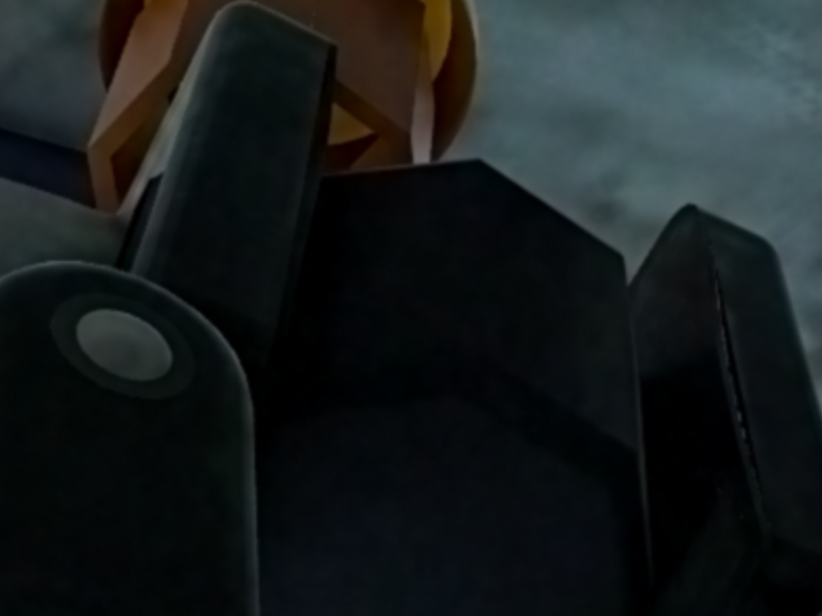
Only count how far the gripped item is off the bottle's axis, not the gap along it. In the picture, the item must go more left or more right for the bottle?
More left
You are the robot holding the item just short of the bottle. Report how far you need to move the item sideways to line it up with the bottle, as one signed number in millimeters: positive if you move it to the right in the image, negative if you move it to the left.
-11 mm
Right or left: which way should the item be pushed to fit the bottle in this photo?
It should be pushed to the left.
